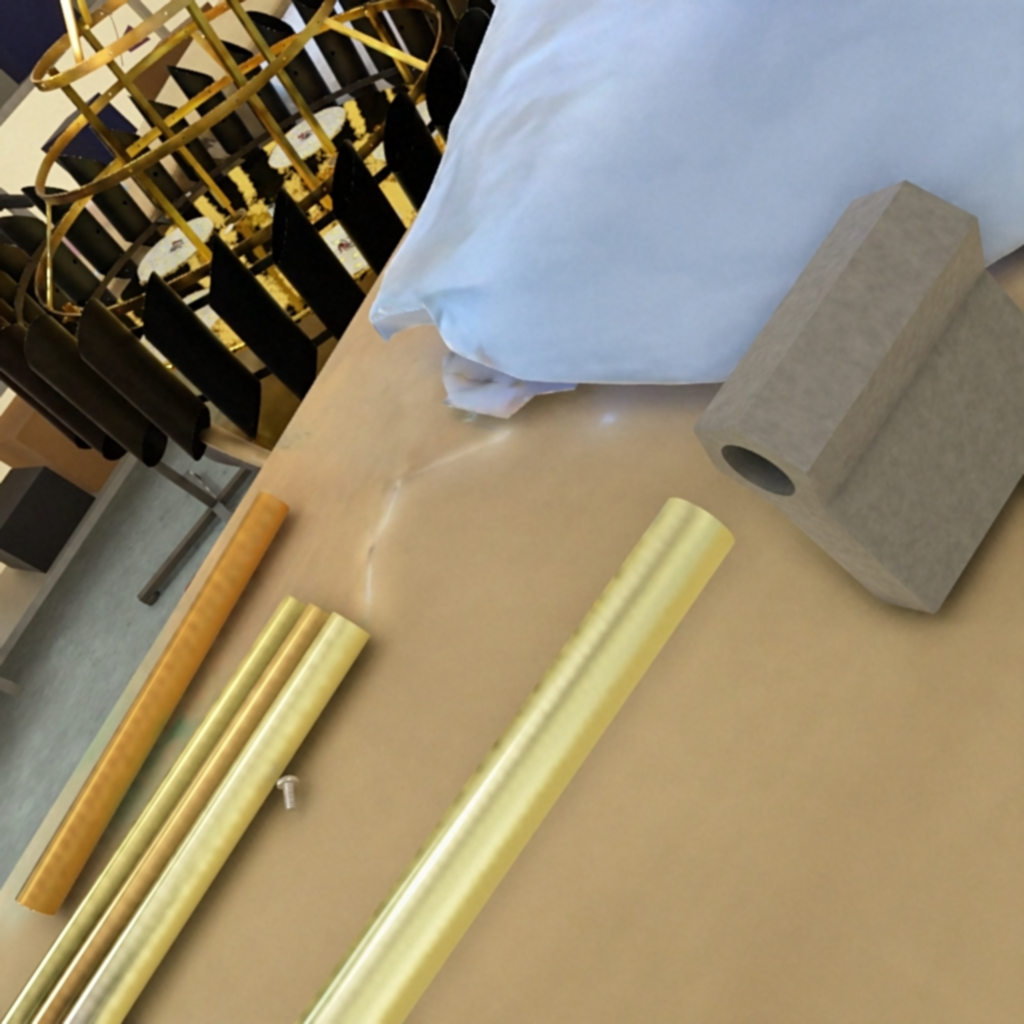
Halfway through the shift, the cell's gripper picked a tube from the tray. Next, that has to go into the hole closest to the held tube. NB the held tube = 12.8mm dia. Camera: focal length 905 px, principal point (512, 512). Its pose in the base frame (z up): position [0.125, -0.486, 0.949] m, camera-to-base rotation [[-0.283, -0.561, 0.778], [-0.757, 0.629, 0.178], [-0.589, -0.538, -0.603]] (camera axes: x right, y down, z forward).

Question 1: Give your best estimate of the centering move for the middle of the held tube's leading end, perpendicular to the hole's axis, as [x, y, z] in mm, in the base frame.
[0.7, 0.3, -5.4]
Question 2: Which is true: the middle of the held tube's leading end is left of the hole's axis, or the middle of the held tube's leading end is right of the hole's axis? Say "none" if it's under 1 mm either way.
Left
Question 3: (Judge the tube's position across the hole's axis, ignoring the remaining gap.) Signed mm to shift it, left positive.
-3.0 mm
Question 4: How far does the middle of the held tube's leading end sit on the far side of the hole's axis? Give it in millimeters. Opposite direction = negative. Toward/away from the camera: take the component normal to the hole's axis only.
-4.5
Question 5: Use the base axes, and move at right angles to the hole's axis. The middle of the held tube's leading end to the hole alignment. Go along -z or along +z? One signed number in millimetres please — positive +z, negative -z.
-5.4
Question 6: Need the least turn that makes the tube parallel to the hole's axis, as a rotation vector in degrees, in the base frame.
[-1, -1, 0]
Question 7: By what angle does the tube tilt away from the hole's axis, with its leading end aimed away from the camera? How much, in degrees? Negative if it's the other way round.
1
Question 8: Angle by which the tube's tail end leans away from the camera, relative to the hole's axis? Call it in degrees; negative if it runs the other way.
-1
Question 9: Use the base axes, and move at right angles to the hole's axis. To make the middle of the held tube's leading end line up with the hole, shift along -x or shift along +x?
+x
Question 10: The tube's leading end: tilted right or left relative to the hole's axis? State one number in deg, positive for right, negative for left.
1
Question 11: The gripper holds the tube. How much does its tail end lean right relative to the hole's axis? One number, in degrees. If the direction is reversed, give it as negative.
-1
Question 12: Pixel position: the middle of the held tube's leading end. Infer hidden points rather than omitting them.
(701, 521)
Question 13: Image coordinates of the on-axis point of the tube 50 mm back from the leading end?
(522, 776)
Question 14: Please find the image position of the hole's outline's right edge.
(794, 493)
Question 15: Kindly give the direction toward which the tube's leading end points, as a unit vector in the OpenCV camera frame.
[0.59, -0.79, 0.17]
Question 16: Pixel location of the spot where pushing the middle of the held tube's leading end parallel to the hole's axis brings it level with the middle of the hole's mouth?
(747, 453)
